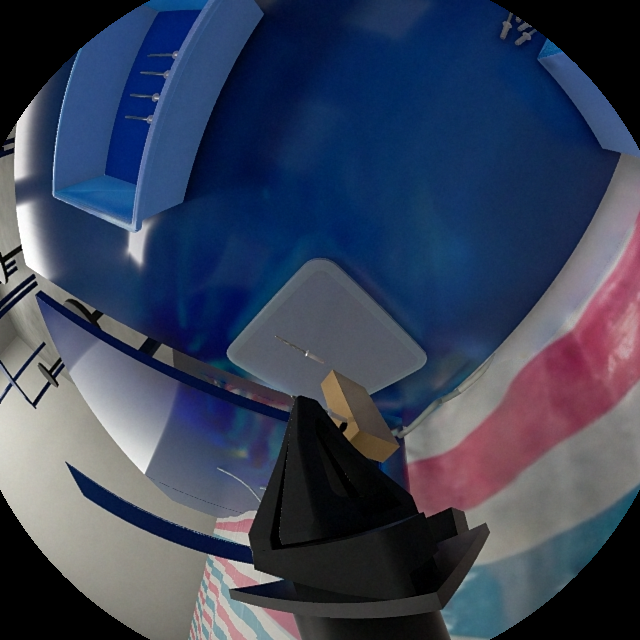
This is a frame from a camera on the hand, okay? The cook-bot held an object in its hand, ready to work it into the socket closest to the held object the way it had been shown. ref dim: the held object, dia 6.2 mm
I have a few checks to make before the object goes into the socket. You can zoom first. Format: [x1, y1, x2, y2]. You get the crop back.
[280, 360, 380, 460]
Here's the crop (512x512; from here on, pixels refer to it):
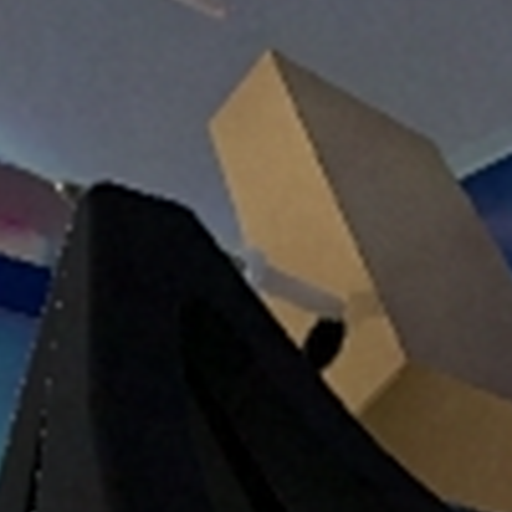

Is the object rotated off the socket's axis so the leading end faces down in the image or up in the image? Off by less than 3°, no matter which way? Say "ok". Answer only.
ok

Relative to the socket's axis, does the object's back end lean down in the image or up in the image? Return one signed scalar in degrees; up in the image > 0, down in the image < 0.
-1

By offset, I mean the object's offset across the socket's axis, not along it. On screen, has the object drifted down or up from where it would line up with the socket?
Up

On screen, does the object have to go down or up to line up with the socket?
Down

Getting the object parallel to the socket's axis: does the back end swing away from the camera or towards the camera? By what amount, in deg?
13° away

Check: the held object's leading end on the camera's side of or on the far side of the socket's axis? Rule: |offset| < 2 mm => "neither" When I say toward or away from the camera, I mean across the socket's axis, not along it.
Camera's side

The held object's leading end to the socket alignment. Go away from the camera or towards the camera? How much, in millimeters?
3.4 mm away

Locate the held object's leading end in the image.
x=340, y=310

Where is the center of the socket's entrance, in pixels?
x=323, y=342

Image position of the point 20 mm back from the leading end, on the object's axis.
x=232, y=264

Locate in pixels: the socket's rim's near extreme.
x=338, y=348

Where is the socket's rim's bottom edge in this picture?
x=311, y=367

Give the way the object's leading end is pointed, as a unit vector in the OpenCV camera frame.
[0.69, 0.52, 0.50]

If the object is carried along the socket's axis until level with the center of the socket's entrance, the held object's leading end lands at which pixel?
x=352, y=316
